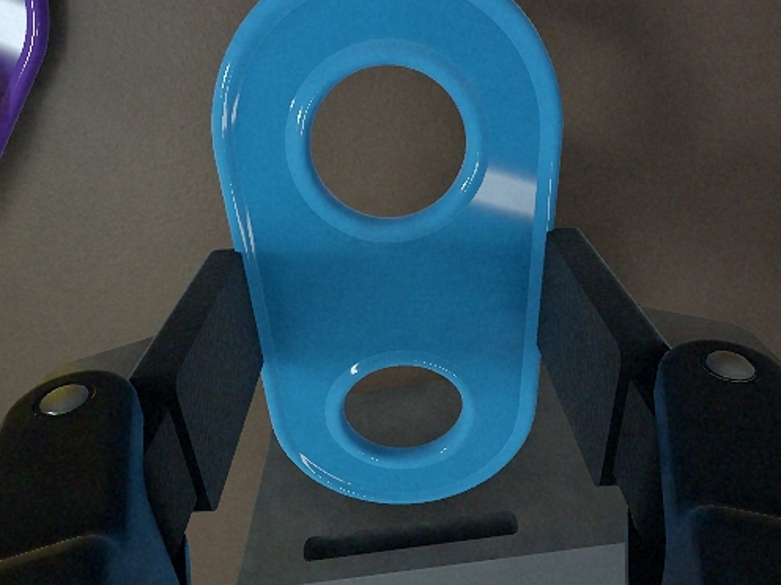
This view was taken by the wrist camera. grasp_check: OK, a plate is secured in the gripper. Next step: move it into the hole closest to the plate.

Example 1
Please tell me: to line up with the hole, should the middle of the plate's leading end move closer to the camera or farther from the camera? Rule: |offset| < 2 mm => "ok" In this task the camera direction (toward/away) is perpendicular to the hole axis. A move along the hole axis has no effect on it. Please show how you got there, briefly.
Leading end at x=408, y=498, hole at x=409, y=535
Gap along the axis ≈ 11.2 mm
Pushed straight in, it lands at x=416, y=531
Its miss has a component of 2.0 px farther from the camera
Scale that way ≈ 3.78 px/mm
Offset = 2.0 / 3.78 = 0.5 mm
So: ok
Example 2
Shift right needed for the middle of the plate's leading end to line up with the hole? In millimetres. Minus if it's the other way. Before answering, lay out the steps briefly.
Leading end at x=408, y=498, hole at x=409, y=535
Gap along the axis ≈ 11.2 mm
Pushed straight in, it lands at x=416, y=531
Its miss has a component of 7.8 px right
Scale that way ≈ 4.39 px/mm
Offset = 7.8 / 4.39 = 1.8 mm
So: -1.8
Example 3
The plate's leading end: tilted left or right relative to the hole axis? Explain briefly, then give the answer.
Leading end at x=408, y=498
50 mm back along its center line: x=396, y=305
If it were straight, that would be at x=365, y=307
The difference has a component of 30.6 px right
At about 5.7 px/mm, that's 30.6 / 5.7 = 5.4 mm
Its rear end leans asin(5.4 / 50) = 6° that way, so its leading end points left
So: left
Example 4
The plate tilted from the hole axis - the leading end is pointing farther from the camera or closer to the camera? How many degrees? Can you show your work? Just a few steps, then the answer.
Leading end at x=408, y=498
50 mm back along its center line: x=396, y=305
If it were straight, that would be at x=365, y=307
The difference has a component of 3.8 px closer to the camera
At about 2.92 px/mm, that's 3.8 / 2.92 = 1.3 mm
Its rear end leans asin(1.3 / 50) = 1° that way, so its leading end points farther from the camera
So: 1 degree farther
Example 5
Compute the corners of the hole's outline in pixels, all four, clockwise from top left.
x=304, y=537, x=514, y=509, x=520, y=533, x=301, y=562
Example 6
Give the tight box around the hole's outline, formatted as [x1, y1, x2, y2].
[301, 509, 520, 562]
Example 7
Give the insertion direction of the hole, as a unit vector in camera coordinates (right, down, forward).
[0.16, 0.86, 0.49]
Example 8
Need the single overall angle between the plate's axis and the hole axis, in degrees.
6
